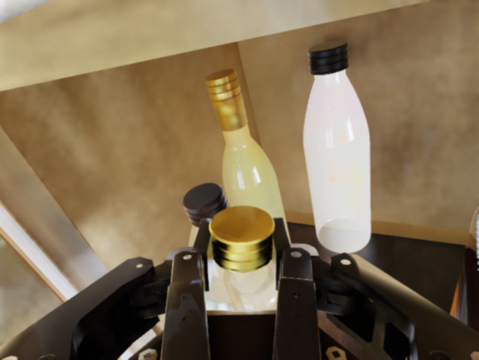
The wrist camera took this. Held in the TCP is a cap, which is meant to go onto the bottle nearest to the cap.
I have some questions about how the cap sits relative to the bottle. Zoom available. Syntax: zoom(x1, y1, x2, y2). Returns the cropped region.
zoom(180, 190, 300, 310)
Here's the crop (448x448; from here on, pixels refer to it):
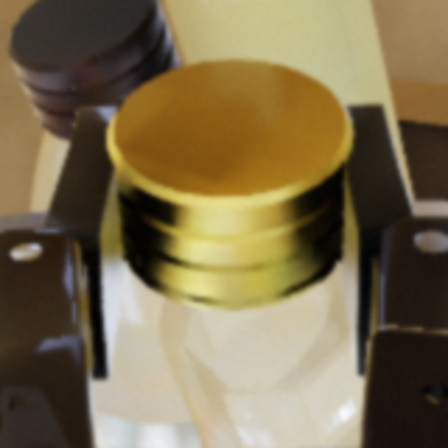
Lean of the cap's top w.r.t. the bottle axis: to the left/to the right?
right
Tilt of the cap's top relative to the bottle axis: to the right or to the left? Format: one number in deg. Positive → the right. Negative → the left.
12.9
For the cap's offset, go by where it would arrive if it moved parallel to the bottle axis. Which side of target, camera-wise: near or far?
Far.
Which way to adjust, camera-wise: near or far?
Near.
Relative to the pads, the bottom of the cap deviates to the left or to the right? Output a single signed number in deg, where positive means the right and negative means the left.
0.6
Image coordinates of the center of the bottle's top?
(267, 305)
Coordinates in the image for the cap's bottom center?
(233, 224)
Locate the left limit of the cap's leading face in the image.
(118, 245)
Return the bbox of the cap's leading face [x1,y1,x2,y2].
[117, 153, 351, 312]
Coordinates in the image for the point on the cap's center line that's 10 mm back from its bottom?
(231, 170)
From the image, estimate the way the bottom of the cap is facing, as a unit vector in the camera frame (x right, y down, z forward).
[0.04, 0.89, 0.46]
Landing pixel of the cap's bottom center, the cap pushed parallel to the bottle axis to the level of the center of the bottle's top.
(245, 257)
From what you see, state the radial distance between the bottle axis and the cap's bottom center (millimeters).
10.0
